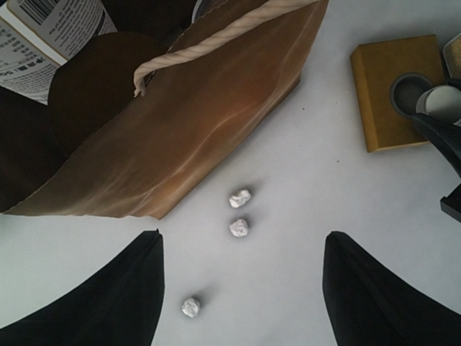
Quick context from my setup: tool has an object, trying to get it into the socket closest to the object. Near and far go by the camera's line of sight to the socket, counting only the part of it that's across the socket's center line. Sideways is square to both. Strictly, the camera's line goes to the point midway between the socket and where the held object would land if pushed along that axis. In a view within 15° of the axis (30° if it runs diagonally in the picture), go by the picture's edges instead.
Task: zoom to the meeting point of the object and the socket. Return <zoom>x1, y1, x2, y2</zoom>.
<zoom>351, 50, 461, 160</zoom>
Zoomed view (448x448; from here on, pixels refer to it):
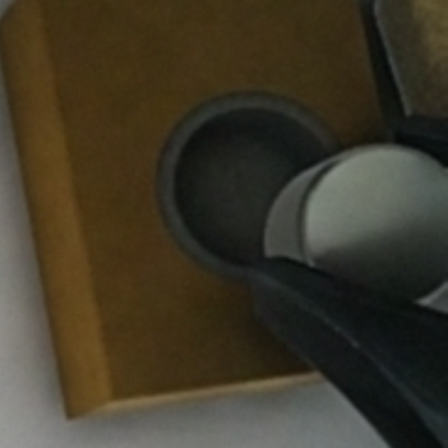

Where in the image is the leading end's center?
(348, 242)

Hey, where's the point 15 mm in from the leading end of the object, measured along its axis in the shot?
(382, 228)

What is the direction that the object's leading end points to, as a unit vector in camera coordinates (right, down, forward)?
[0.03, 0.04, 1.00]

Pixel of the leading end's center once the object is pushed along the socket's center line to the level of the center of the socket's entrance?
(332, 250)

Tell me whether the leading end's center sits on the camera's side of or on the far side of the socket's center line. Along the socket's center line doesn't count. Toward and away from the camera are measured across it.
Far side

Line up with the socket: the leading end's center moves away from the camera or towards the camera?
Towards

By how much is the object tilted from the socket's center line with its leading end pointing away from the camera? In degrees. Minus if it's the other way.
3
